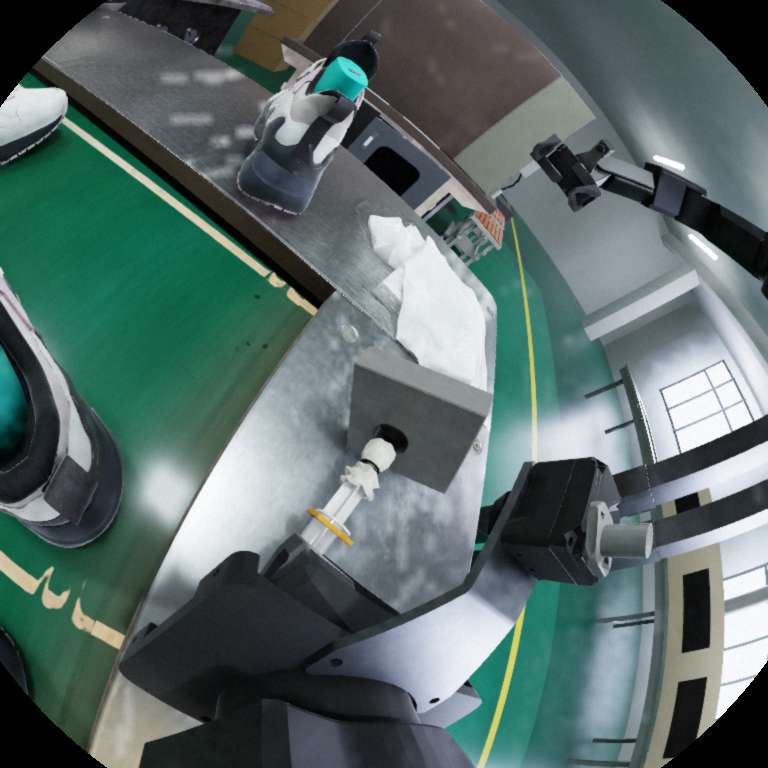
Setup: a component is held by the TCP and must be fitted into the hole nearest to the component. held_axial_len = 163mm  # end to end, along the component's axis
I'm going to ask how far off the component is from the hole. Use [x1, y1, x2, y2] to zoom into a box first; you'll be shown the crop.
[300, 400, 460, 560]
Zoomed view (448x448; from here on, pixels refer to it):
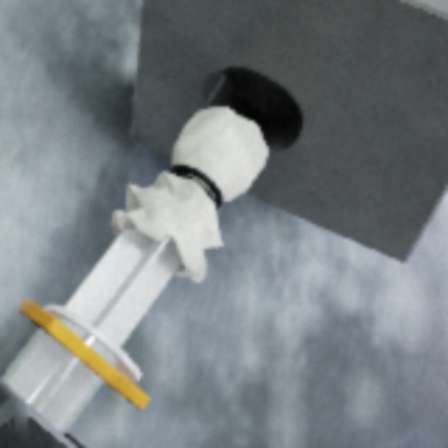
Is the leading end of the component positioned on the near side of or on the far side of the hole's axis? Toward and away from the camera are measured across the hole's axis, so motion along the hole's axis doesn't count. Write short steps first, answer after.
Leading end at (242,125), hole at (252,110)
Gap along the axis ≈ 3.0 mm
Pushed straight in, it lands at (248,116)
Its miss has a component of 7.5 px to the far side
Scale that way ≈ 2.73 px/mm
Offset = 7.5 / 2.73 = 2.7 mm
Final answer: Far side
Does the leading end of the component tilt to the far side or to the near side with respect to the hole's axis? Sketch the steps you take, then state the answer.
If it were straight, the component would be seen about 53° from end-on
It's seen about 61° from end-on
Its back end leans 61 - 53 = 8° to the far side, so its leading end points to the near side
Final answer: Near side
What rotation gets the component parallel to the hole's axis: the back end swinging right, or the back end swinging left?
Right
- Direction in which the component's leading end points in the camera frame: [0.51, -0.61, 0.60]
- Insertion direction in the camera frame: [0.42, -0.56, 0.71]
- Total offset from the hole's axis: 2.8 mm
